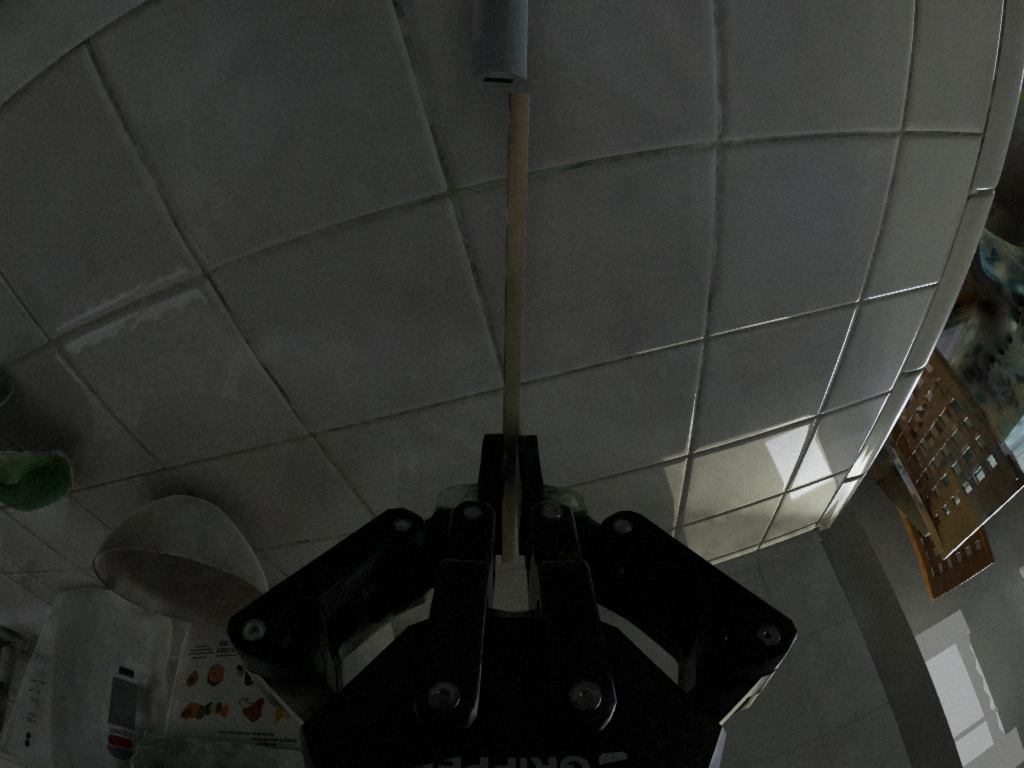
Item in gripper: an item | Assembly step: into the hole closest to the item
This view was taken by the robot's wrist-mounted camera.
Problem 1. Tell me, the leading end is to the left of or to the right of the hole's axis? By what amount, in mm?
Right, 5.6 mm
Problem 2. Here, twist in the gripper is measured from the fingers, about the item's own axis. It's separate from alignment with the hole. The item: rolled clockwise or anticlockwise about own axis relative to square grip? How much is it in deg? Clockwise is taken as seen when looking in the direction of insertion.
Clockwise, 16°
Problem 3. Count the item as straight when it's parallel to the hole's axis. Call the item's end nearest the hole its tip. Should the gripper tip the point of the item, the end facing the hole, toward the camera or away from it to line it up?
Away from it
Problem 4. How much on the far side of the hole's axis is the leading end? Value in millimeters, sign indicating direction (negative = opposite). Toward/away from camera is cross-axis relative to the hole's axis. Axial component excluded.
-0.8
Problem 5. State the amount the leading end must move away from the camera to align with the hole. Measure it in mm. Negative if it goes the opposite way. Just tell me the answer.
0.8
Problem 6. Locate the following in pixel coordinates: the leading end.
(519, 92)
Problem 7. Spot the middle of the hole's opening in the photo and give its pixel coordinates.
(498, 80)
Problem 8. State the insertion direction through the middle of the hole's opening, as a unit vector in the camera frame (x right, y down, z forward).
[0.02, -0.96, -0.27]
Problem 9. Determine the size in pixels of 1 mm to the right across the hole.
3.7
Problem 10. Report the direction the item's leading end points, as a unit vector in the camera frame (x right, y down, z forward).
[0.02, -0.88, -0.47]
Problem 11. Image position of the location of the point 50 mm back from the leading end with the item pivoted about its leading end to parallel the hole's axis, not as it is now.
(515, 274)
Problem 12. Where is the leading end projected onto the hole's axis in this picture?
(498, 93)
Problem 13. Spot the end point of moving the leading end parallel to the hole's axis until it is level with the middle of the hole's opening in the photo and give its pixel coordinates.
(519, 79)
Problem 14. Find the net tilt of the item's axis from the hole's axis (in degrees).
12°
